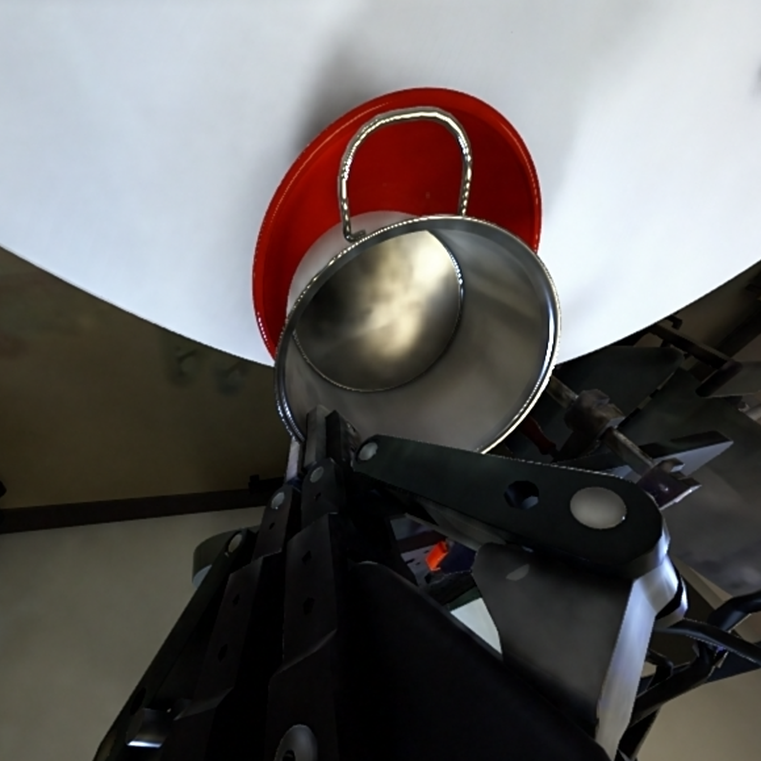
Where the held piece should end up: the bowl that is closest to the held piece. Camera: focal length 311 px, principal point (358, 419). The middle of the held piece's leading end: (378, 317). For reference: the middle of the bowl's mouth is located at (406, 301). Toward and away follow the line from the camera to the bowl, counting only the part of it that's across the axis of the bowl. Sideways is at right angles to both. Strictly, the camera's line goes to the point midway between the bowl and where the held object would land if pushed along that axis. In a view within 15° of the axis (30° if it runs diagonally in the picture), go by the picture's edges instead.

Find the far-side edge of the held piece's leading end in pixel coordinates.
(426, 372)
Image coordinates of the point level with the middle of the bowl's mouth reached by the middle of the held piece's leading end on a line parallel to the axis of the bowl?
(369, 304)
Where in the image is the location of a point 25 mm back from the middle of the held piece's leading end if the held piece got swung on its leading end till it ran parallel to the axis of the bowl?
(397, 343)
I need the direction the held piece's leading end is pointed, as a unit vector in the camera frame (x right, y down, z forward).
[-0.16, -0.59, 0.79]
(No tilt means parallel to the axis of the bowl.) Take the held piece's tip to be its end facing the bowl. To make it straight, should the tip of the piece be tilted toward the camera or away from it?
The tip should be tilted 12° toward the camera.
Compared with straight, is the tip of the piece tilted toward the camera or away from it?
The tip is tilted 12° away from the camera.
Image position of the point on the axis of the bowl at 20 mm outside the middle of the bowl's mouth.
(422, 318)
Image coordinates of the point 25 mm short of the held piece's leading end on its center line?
(390, 336)
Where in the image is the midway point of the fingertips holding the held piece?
(323, 424)
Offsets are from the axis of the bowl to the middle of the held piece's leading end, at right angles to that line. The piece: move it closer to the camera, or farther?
Farther
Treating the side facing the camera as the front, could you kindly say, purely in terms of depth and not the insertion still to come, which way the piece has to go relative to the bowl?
Toward the back
